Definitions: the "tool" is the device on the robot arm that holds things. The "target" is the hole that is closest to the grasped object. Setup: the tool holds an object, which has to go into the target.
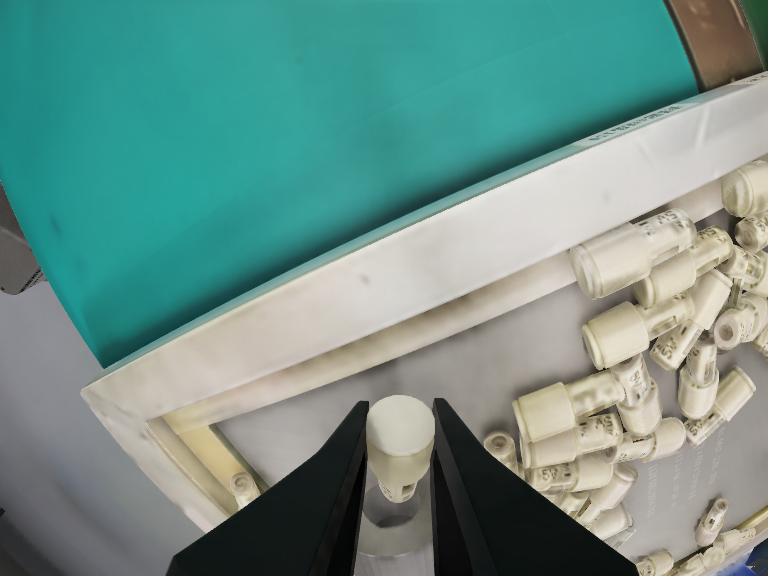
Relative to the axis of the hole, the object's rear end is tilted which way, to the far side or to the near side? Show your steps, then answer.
If it were straight, the object would be seen about 41° from end-on
It's seen about 22° from end-on
Its rear end leans 41 - 22 = 19° to the near side, so its leading end points to the far side
Answer: near side
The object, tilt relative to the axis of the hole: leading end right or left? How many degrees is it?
left, 5°
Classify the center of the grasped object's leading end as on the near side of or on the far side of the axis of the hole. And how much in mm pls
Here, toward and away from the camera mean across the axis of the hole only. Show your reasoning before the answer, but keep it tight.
Leading end at (396,485), hole at (389,503)
Gap along the axis ≈ 8.2 mm
Pushed straight in, it lands at (398,498)
Its miss has a component of 3.0 px to the far side
Scale that way ≈ 2.03 px/mm
Offset = 3.0 / 2.03 = 1.5 mm
Answer: far side, 1.5 mm
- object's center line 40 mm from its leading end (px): (400,430)
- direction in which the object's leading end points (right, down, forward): [0.00, 0.77, 0.63]
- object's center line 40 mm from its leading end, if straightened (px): (380,398)
